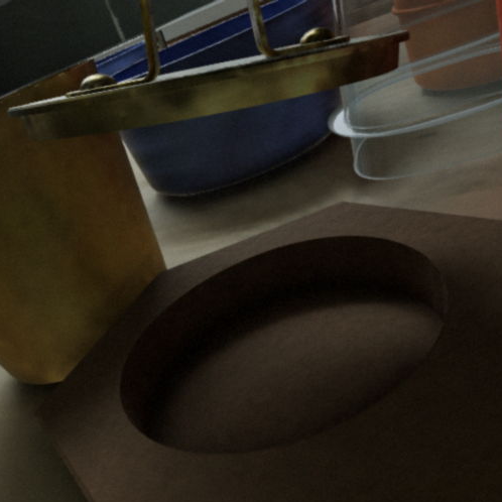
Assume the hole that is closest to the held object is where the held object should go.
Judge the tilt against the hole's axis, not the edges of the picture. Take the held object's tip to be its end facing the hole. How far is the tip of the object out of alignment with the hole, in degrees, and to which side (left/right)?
11 degrees, left
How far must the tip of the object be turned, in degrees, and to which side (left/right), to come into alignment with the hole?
11 degrees, right
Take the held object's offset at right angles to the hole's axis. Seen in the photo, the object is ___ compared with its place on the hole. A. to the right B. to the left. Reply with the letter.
A
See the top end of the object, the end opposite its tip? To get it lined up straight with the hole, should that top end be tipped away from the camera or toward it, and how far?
Toward the camera, 5 degrees.
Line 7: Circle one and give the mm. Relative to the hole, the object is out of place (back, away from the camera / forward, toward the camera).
Back, away from the camera, 11.7 mm
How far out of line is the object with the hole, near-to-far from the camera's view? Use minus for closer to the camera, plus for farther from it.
+11.7 mm
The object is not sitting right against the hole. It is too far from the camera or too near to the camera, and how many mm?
Too far from the camera, by 11.7 mm.
